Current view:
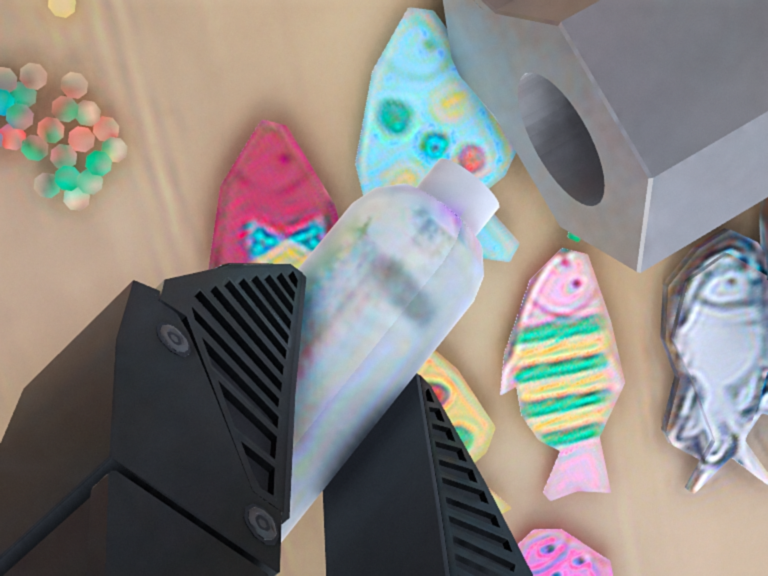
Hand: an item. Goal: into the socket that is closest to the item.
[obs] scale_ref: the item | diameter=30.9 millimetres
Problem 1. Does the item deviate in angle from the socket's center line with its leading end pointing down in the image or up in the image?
Up
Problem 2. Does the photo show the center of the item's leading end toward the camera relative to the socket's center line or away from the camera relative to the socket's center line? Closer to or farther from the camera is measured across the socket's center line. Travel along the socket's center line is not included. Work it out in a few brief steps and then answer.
Leading end at (468, 183), socket at (559, 140)
Gap along the axis ≈ 24.5 mm
Pushed straight in, it lands at (570, 126)
Its miss has a component of 16.9 px toward the camera
Scale that way ≈ 1.82 px/mm
Offset = 16.9 / 1.82 = 9.3 mm
Answer: Toward
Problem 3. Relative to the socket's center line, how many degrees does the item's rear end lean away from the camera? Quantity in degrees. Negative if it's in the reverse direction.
0
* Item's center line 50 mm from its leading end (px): (310, 378)
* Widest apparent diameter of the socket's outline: 149 px
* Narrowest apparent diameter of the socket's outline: 56 px
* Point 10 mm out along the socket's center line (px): (520, 163)
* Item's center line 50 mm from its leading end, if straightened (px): (249, 307)
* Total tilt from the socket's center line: 21°
